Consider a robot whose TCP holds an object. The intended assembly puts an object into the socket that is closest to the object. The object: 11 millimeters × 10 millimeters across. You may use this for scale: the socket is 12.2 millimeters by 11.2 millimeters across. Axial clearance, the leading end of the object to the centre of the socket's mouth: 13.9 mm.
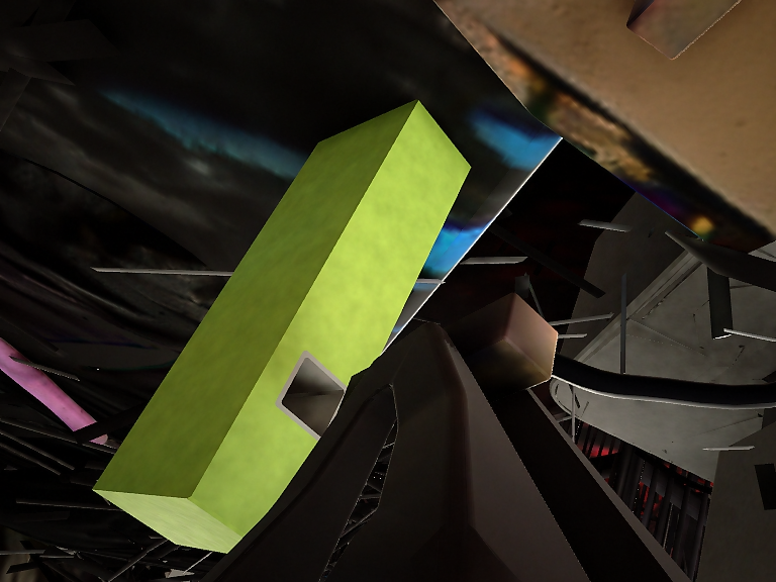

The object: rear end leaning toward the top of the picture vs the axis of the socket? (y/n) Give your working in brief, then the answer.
Leading end at (364, 412)
30 mm back along its center line: (483, 357)
If it were straight, that would be at (492, 406)
The difference has a component of 50.1 px toward the top of the picture
At about 6.36 px/mm, that's 50.1 / 6.36 = 7.9 mm
Its rear end leans asin(7.9 / 30) = 15° that way, so its leading end points toward the bottom of the picture
So: yes
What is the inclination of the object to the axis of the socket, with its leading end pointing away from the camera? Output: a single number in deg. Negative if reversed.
0
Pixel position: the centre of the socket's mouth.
(314, 397)
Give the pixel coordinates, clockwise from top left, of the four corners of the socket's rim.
(306, 355), (345, 391), (322, 438), (280, 403)
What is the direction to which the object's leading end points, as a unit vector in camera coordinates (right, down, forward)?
[-0.65, 0.40, 0.65]
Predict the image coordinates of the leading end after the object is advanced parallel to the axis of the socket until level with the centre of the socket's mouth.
(316, 414)
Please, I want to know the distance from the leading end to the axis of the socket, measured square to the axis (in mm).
3.5 mm
